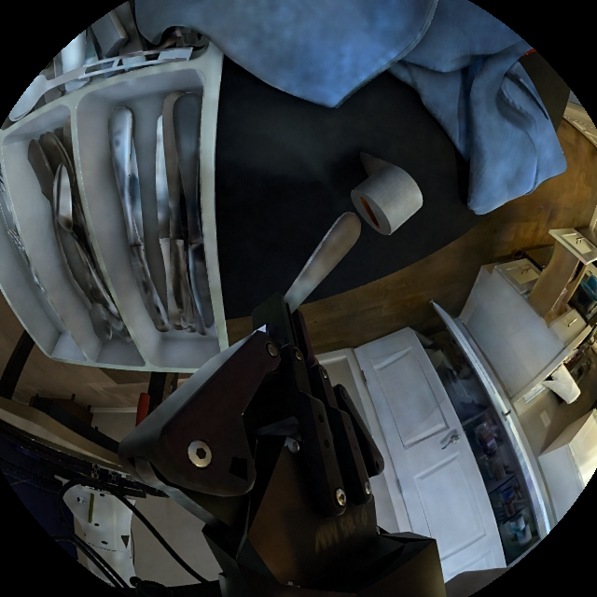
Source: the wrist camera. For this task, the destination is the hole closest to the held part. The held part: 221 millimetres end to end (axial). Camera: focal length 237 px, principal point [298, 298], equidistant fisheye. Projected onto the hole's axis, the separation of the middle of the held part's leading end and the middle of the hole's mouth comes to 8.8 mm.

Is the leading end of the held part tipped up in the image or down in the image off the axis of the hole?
Up
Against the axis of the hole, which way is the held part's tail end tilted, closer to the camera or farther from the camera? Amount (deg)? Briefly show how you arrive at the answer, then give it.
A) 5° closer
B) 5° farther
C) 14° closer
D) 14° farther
If it were straight, the held part would be seen about 73° from end-on
It's seen about 59° from end-on
Its tail end leans 73 - 59 = 14° closer to the camera, so its leading end points farther from the camera
=> C
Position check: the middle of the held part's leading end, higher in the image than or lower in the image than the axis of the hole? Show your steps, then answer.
Leading end at [357, 217], hole at [370, 213]
Gap along the axis ≈ 8.8 mm
Pushed straight in, it lands at [367, 209]
Its miss has a component of 4.8 px up in the image
Scale that way ≈ 1.58 px/mm
Offset = 4.8 / 1.58 = 3.0 mm
=> Higher
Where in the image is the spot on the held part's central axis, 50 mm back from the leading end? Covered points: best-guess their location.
[309, 278]
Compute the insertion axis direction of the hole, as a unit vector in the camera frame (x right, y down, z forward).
[0.75, -0.65, -0.11]
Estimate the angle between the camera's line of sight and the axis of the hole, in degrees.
70°
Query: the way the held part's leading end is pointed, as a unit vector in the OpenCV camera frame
[0.61, -0.78, 0.12]
